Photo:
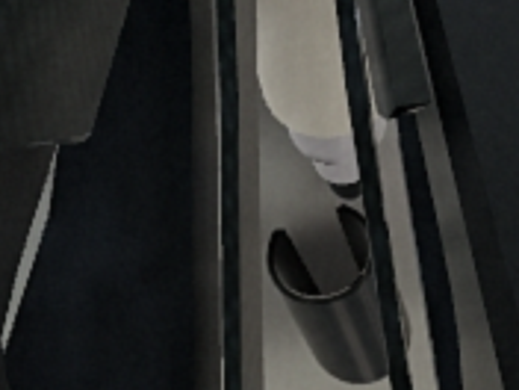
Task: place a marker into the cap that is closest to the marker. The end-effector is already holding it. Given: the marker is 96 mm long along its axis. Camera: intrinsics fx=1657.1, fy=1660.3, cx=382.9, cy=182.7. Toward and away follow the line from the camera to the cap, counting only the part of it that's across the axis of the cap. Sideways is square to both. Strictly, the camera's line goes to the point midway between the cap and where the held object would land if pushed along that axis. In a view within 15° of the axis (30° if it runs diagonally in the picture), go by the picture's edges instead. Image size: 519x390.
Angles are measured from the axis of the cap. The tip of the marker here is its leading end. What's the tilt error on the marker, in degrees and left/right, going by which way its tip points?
5° left
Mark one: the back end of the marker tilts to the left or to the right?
right
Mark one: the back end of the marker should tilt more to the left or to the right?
left
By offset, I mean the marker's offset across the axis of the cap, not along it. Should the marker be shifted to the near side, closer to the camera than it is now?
Yes
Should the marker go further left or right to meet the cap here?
left
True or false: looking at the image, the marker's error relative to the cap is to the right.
True
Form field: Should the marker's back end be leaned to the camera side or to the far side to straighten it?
The back end should be leaned 2° to the far side.
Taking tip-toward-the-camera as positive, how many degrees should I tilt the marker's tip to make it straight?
2 degrees
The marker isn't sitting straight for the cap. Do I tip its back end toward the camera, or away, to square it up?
Away
